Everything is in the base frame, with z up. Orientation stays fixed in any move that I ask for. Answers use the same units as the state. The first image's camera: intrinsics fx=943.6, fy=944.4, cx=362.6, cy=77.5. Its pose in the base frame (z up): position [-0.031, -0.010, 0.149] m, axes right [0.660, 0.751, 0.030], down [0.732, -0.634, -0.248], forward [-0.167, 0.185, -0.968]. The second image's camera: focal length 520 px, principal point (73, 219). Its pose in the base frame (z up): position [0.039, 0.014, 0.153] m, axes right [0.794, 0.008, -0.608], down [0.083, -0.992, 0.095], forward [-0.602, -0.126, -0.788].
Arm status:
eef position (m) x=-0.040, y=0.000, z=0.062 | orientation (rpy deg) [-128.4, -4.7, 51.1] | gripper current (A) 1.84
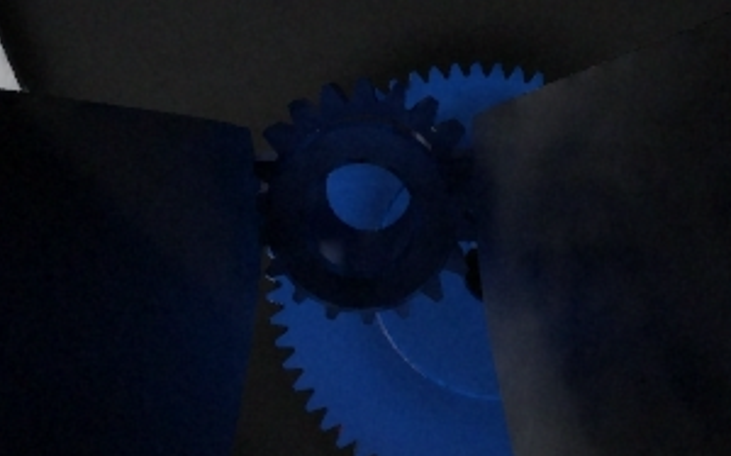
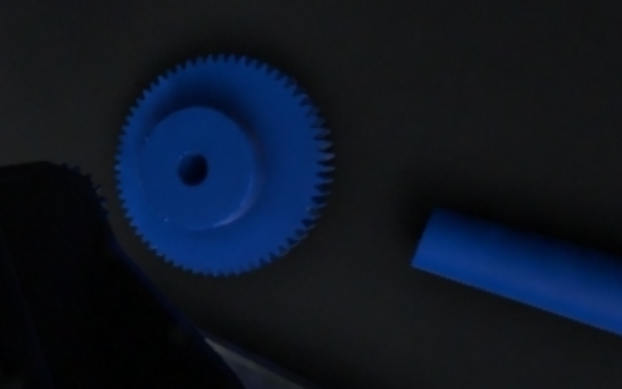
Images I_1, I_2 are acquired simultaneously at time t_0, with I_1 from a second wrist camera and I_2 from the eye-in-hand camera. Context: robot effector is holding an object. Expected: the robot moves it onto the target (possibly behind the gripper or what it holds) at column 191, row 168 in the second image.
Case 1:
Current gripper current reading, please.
1.84 A
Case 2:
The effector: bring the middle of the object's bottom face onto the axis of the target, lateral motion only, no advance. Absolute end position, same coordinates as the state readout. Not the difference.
x=-0.023, y=0.009, z=0.062
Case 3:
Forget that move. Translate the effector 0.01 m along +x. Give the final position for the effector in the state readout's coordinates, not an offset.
x=-0.030, y=0.000, z=0.062
